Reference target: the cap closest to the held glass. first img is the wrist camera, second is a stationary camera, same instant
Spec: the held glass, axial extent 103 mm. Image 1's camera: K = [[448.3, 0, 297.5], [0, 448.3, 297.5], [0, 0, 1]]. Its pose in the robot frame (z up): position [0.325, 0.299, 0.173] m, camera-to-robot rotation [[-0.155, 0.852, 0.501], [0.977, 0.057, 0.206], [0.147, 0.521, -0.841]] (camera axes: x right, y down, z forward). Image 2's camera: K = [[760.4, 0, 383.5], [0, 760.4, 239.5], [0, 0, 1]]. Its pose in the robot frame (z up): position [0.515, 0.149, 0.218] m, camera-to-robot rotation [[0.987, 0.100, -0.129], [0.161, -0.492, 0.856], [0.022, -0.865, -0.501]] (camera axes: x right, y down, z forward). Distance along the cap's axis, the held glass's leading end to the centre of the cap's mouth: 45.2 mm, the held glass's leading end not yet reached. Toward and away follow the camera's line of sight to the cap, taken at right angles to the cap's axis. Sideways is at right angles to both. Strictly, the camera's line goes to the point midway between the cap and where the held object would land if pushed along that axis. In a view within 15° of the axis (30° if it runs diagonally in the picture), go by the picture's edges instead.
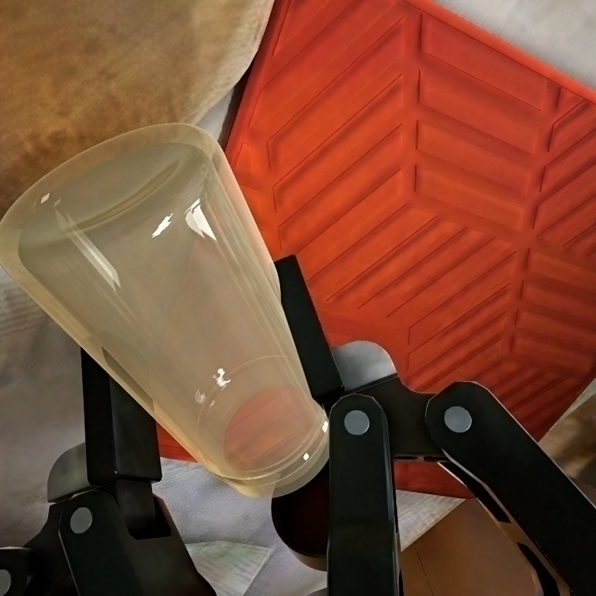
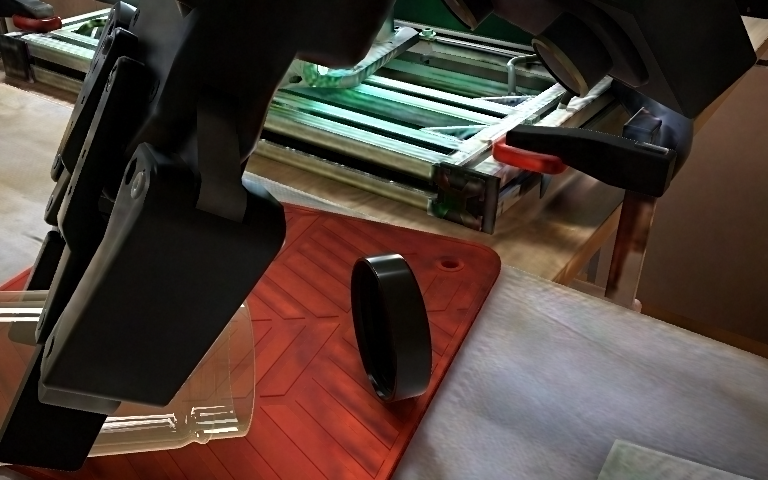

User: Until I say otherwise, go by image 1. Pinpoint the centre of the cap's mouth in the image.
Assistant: [327, 493]

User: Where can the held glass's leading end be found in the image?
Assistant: [274, 432]

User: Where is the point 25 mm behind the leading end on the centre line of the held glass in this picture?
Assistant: [248, 394]

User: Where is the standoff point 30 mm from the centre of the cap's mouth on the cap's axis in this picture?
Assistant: [303, 449]

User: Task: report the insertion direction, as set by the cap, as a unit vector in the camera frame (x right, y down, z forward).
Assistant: [0.33, 0.78, 0.53]

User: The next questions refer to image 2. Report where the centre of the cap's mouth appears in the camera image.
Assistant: [371, 329]

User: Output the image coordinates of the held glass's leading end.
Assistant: [240, 362]

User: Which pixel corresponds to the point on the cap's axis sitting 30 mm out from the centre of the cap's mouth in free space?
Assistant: [284, 346]

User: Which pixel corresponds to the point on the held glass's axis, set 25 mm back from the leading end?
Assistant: [157, 367]

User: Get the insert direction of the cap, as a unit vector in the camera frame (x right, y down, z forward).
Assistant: [0.94, -0.15, 0.29]

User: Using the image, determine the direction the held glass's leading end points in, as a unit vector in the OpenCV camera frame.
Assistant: [0.93, 0.00, 0.37]

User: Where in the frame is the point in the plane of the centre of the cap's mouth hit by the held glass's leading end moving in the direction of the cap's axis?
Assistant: [377, 335]

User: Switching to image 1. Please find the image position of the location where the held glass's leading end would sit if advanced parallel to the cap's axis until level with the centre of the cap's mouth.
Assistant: [315, 502]

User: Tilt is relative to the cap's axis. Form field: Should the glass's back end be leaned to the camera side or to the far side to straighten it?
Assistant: The back end should be leaned 9.6° to the far side.

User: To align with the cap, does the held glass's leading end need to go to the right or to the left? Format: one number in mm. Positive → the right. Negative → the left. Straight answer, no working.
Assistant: 6

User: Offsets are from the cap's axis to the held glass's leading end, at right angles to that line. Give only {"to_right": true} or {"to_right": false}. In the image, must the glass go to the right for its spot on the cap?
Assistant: {"to_right": true}

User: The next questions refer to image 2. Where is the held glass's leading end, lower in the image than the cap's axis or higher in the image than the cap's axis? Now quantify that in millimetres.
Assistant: lower, 2 mm

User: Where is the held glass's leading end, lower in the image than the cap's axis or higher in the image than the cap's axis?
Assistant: lower
